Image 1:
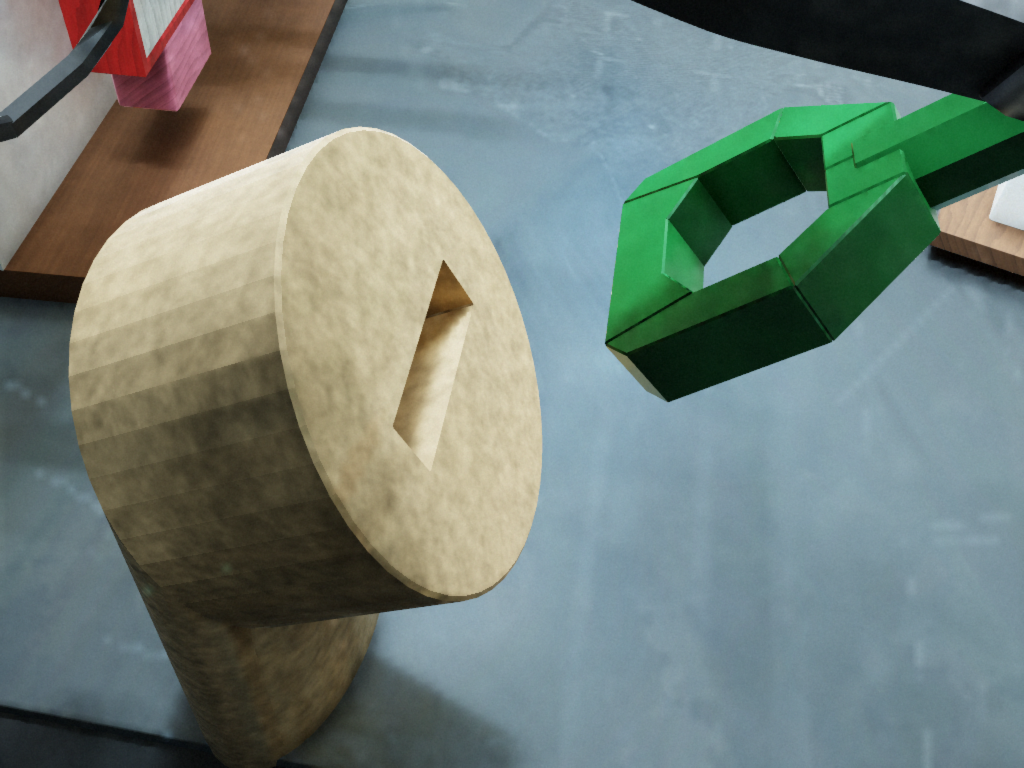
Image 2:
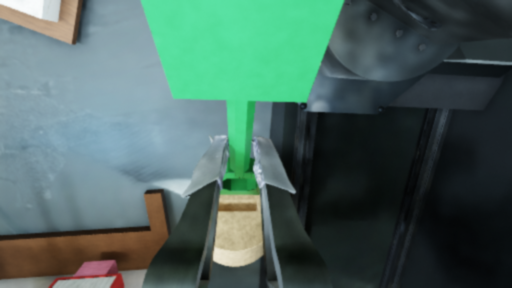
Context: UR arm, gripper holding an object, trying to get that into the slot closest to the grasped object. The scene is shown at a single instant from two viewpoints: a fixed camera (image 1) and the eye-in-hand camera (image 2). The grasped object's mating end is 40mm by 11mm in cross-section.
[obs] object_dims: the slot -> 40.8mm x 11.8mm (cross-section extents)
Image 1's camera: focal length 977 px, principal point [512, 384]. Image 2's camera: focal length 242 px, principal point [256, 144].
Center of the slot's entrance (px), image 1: [437, 359]
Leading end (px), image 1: [633, 292]
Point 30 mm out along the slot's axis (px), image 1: [595, 317]
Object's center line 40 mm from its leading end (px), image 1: [893, 176]
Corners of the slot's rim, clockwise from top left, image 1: [443, 258], [473, 303], [430, 472], [392, 426]
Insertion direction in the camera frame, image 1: [-0.88, 0.21, 0.42]
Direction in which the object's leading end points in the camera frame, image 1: [-0.78, 0.33, 0.54]
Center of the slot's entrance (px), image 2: [235, 205]
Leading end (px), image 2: [239, 188]
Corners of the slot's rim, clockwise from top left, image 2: [214, 199], [257, 199], [258, 211], [213, 211]
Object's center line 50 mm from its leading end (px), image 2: [239, 159]
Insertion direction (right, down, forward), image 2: [-0.06, 0.67, 0.74]
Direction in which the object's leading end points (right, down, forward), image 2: [-0.07, 0.51, 0.86]
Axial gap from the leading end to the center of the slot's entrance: 38.8 mm
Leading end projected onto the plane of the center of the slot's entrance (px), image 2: [238, 210]
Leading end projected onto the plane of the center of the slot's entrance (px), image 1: [418, 350]

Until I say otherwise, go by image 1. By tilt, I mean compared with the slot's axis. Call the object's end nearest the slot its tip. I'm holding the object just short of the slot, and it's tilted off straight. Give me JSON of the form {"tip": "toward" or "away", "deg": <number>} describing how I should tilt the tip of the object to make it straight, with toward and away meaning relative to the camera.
{"tip": "toward", "deg": 7}

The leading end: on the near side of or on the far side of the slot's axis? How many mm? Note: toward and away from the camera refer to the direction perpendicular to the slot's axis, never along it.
Near side, 5.5 mm

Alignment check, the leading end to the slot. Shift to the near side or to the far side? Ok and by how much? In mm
Far side, 5.5 mm

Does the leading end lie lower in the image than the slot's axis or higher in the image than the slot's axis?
Higher

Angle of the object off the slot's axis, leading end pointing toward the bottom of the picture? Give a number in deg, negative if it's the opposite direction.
8

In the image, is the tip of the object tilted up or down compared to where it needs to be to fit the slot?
down
